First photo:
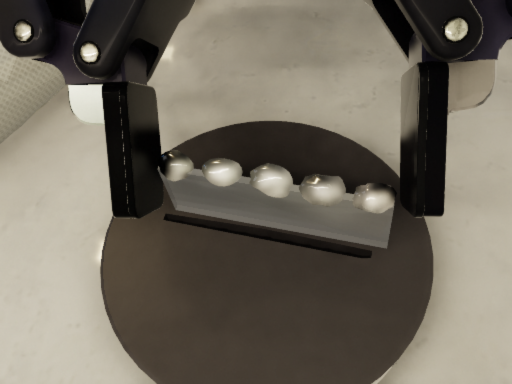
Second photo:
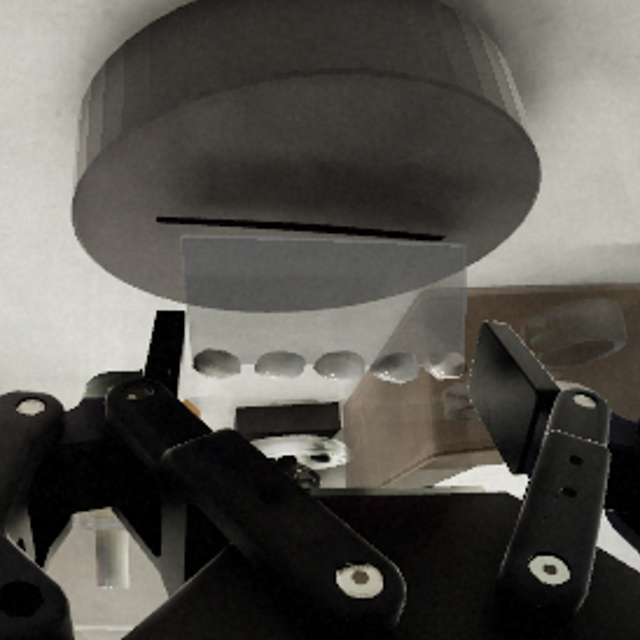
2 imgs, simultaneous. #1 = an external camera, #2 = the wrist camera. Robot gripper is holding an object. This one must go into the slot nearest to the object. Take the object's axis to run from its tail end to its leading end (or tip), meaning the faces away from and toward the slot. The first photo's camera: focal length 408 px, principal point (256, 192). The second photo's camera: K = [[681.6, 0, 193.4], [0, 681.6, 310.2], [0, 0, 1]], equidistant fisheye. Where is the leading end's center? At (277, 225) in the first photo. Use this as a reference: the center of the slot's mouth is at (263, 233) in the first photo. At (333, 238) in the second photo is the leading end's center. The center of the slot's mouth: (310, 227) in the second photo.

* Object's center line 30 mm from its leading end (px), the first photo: (274, 184)
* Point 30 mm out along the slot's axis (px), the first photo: (258, 183)
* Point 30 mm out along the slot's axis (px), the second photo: (322, 341)
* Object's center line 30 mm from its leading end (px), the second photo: (342, 359)
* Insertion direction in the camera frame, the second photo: [-0.03, -0.93, 0.37]
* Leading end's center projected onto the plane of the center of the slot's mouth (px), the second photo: (331, 225)
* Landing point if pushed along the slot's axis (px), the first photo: (277, 231)
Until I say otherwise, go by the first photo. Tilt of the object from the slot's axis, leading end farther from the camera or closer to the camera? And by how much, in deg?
Farther, 8°
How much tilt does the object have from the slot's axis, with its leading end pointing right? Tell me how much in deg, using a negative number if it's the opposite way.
1
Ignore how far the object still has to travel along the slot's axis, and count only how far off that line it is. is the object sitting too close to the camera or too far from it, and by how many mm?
too far from the camera, 0.6 mm
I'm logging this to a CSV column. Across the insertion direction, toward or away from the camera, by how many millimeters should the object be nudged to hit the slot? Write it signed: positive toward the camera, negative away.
0.6
